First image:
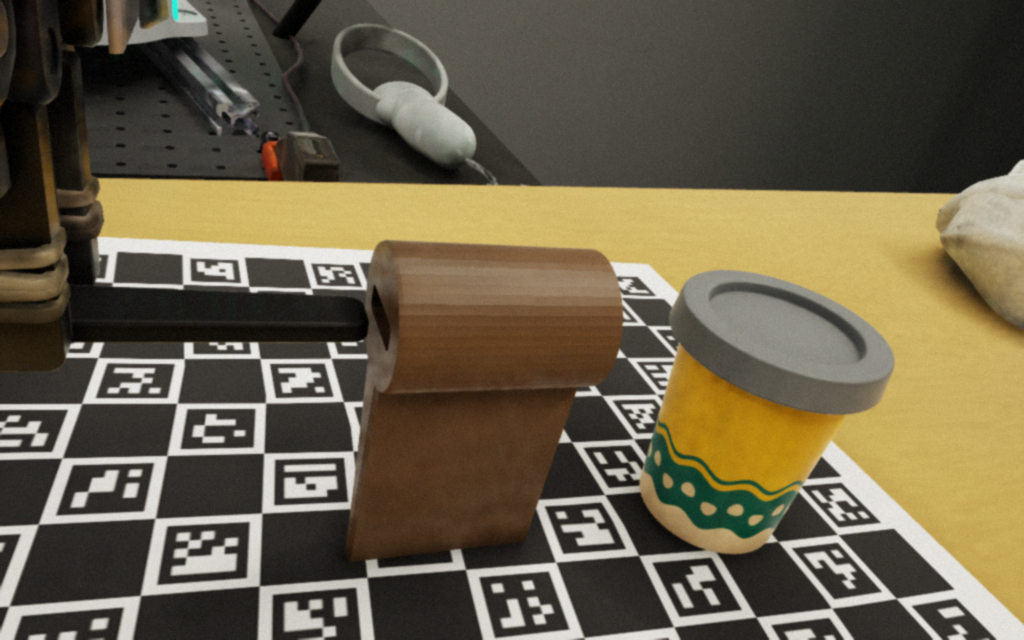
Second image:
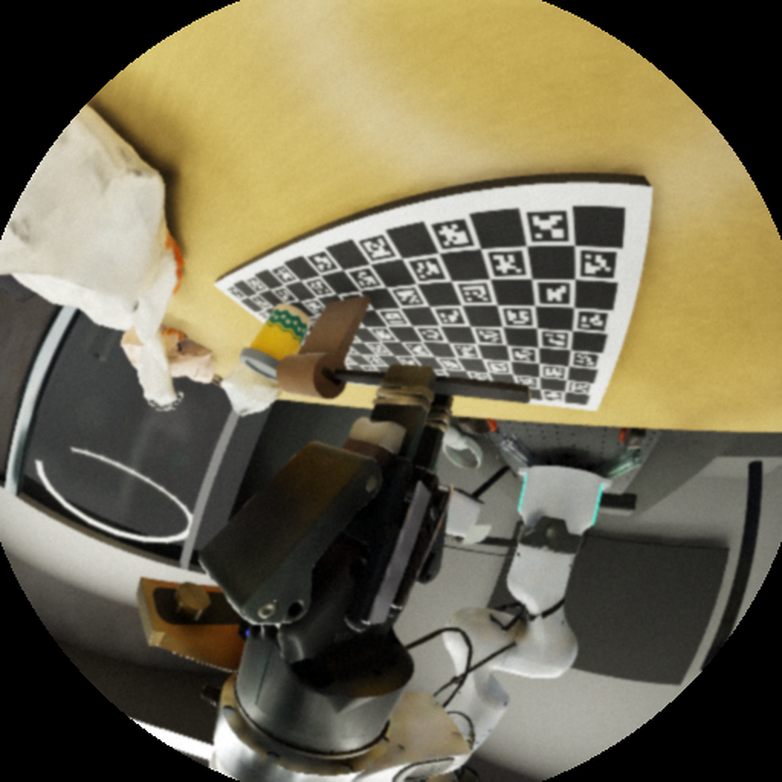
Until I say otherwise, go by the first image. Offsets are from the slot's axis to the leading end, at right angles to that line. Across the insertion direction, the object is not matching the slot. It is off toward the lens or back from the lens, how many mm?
Back from the lens, 4.9 mm.
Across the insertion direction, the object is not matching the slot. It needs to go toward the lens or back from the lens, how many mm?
Toward the lens, 4.9 mm.
